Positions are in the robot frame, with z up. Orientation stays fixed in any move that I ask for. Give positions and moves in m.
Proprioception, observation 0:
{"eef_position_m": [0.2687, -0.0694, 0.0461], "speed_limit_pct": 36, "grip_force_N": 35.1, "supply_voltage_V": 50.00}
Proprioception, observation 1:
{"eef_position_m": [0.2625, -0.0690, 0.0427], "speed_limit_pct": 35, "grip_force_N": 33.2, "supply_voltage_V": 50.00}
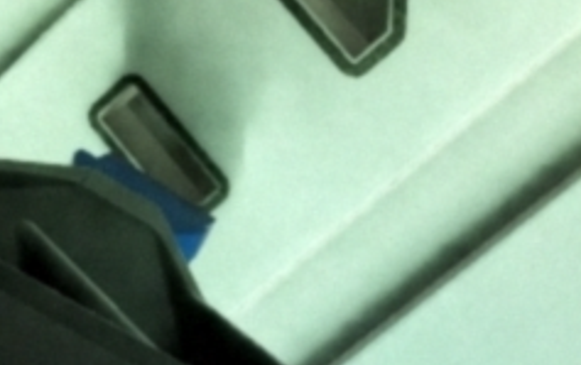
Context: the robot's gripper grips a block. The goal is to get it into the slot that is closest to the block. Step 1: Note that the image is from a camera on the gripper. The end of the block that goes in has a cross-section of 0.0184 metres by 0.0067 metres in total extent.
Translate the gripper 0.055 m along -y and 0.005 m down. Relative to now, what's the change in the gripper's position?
[0.0000, -0.0550, -0.0050]
